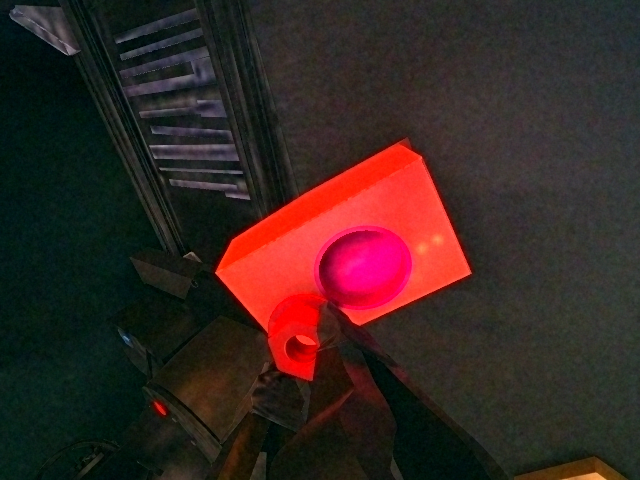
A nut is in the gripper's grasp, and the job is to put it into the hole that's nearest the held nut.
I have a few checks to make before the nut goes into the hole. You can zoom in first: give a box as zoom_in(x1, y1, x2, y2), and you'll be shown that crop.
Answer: zoom_in(160, 140, 460, 440)
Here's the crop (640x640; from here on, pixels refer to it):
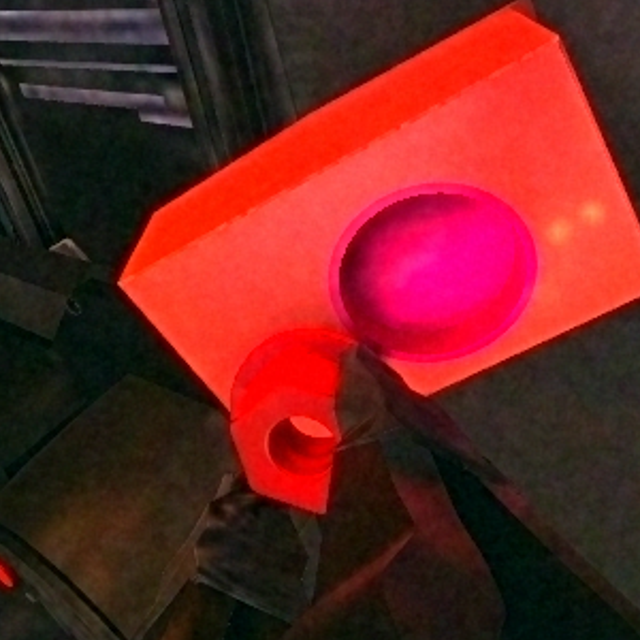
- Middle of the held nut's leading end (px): (317, 408)
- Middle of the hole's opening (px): (432, 278)
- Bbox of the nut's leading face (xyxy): [233, 327, 404, 483]
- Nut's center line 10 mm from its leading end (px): (306, 437)
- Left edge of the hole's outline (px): (339, 291)
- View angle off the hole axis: 33.0 deg
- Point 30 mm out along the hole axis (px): (462, 376)
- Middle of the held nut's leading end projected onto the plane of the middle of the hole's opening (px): (317, 363)
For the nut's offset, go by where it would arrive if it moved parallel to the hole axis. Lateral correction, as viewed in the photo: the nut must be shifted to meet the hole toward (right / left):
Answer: Right
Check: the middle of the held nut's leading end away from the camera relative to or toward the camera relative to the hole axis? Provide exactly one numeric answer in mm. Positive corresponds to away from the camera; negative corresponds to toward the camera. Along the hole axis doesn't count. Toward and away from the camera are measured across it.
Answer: 17.5
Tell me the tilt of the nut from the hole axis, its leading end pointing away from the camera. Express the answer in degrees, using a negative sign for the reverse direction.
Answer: 12.9
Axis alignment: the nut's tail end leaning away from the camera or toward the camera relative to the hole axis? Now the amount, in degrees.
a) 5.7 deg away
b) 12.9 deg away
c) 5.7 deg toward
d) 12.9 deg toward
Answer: d
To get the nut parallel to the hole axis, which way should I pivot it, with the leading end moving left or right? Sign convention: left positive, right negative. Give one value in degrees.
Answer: 10.0
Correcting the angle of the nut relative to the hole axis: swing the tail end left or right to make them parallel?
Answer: Right
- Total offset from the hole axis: 31.6 mm
